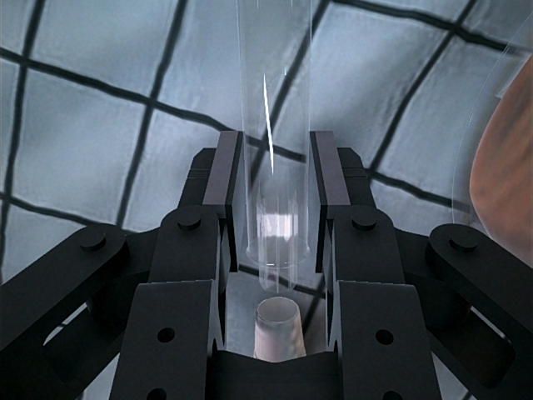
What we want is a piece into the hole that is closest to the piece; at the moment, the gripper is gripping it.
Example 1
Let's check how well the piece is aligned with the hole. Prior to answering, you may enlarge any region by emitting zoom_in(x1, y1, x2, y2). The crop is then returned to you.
zoom_in(200, 150, 430, 380)
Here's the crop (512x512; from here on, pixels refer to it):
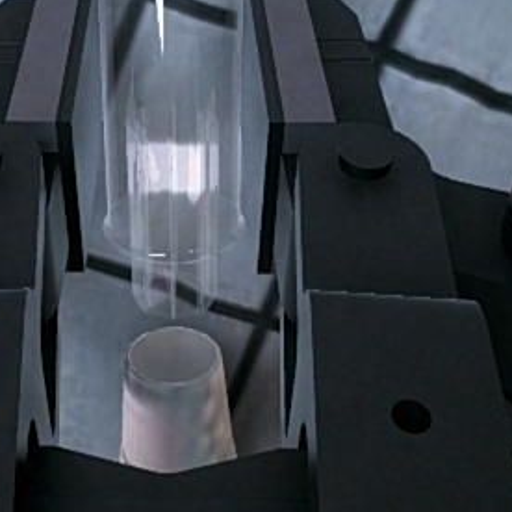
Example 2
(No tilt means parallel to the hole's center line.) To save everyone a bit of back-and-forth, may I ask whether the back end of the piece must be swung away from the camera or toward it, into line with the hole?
Away
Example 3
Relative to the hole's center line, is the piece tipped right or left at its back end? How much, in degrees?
1° right
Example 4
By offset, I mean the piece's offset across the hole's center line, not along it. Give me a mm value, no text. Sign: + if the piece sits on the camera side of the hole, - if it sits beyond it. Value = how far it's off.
-3.5
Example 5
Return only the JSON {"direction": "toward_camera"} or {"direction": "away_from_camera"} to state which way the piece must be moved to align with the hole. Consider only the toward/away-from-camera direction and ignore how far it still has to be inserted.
{"direction": "toward_camera"}
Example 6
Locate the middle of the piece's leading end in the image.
(174, 293)
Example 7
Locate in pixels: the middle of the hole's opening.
(173, 354)
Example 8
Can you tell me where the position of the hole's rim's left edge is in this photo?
(129, 356)
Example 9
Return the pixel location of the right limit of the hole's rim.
(216, 352)
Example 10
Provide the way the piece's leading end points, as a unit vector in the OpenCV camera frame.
[0.02, 0.91, 0.42]
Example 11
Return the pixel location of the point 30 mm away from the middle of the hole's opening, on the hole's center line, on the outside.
(164, 179)
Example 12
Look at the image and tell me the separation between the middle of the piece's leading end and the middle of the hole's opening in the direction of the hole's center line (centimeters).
0.85
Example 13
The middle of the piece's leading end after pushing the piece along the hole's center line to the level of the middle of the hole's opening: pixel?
(176, 340)
